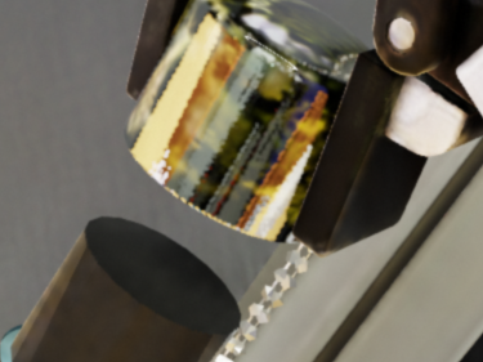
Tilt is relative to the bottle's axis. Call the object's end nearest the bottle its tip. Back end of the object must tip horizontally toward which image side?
Right
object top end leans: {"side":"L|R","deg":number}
{"side":"L","deg":3}
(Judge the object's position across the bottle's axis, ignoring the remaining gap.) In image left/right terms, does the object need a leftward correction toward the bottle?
No
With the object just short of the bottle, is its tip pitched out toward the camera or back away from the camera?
Back away from the camera
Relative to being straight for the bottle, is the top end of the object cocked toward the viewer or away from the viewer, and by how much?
Toward the viewer, 3°
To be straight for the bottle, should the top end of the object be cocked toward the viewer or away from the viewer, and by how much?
Away from the viewer, 3°
